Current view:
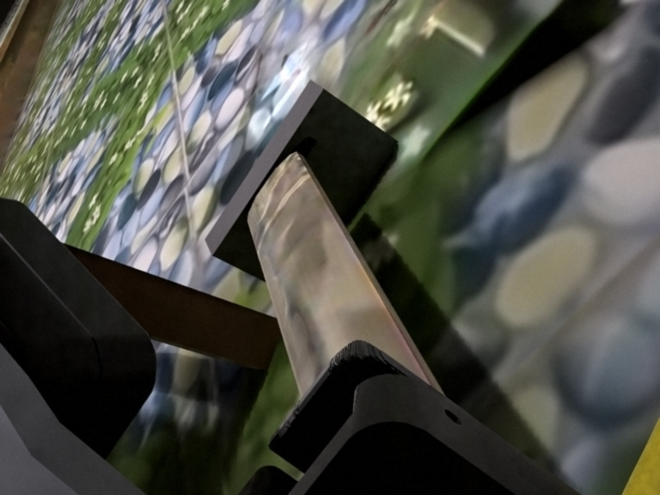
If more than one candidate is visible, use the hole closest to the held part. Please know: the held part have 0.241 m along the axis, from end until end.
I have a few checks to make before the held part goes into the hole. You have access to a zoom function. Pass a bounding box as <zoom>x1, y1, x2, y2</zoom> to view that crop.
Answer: <zoom>170, 70, 450, 350</zoom>
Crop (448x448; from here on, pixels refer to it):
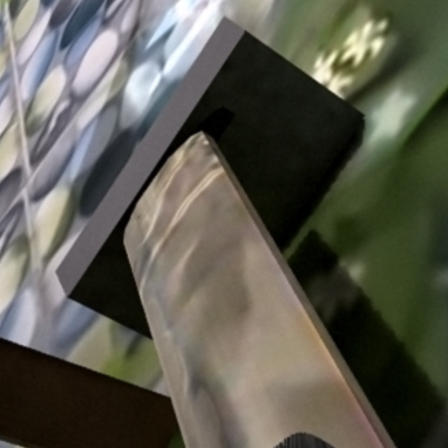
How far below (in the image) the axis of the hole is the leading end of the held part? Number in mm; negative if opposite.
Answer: 5
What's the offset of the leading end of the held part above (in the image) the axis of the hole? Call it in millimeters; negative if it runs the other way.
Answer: -5
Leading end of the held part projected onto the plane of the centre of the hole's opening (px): (159,183)
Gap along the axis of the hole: 4 mm
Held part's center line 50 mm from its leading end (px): (186,243)
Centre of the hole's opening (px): (184,165)
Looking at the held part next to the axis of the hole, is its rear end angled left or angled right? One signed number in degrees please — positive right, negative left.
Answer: -7
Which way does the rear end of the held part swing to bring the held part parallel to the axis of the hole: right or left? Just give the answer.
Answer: Right
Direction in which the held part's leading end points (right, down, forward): [-0.21, -0.41, 0.89]
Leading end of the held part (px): (163,187)
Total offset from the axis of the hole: 10 mm
